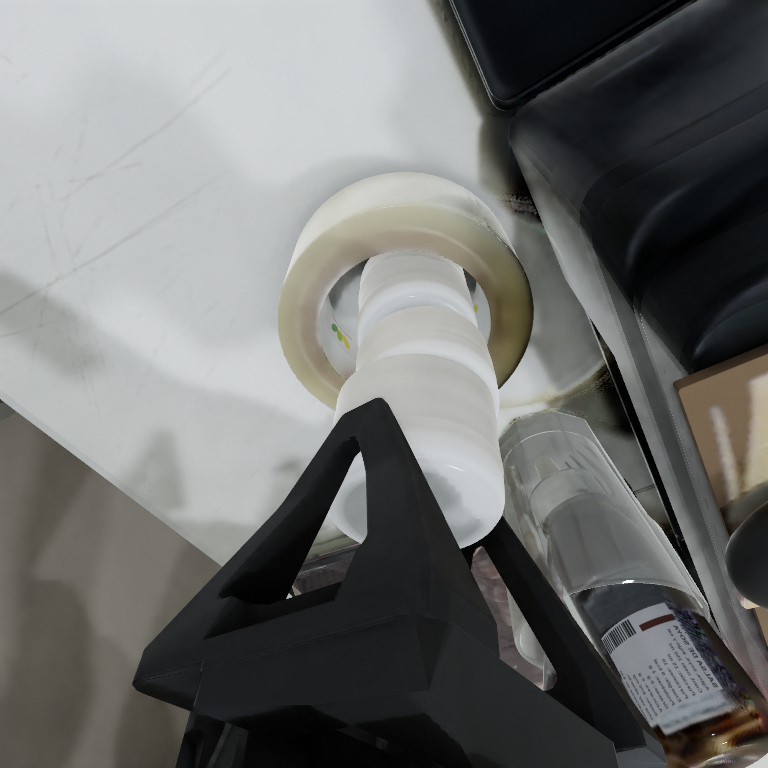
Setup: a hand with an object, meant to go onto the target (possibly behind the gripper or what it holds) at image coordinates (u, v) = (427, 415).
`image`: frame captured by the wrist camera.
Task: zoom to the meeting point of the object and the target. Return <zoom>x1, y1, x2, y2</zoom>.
<zoom>250, 250, 530, 530</zoom>
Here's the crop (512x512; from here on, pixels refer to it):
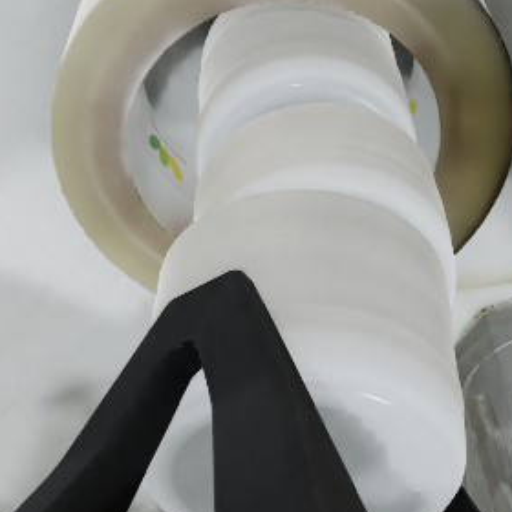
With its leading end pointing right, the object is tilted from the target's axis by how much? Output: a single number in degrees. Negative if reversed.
4
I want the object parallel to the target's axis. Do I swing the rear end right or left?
right
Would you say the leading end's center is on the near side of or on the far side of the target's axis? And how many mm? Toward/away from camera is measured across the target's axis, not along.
6.9 mm to the near side
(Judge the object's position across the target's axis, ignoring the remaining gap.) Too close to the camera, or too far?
Too close.
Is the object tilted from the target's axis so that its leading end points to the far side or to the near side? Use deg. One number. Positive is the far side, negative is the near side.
-6
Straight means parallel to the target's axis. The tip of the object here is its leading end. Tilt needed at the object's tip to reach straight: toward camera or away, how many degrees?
Away, 6°
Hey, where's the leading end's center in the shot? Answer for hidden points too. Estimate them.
(301,299)
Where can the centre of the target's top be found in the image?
(325,302)
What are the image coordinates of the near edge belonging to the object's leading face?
(288,189)
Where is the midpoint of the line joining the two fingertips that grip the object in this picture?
(313,381)
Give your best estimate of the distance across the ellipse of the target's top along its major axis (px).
256
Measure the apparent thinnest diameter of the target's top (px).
193
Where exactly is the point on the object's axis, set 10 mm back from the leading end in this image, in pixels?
(300,339)
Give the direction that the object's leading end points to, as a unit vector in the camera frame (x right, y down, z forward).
[0.06, -0.69, 0.72]
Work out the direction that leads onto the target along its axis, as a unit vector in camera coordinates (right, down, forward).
[0.00, -0.60, 0.80]
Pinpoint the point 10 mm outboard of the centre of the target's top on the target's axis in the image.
(329,337)
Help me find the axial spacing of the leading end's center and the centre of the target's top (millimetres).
6.2
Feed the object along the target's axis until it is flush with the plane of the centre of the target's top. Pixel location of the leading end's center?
(300,277)
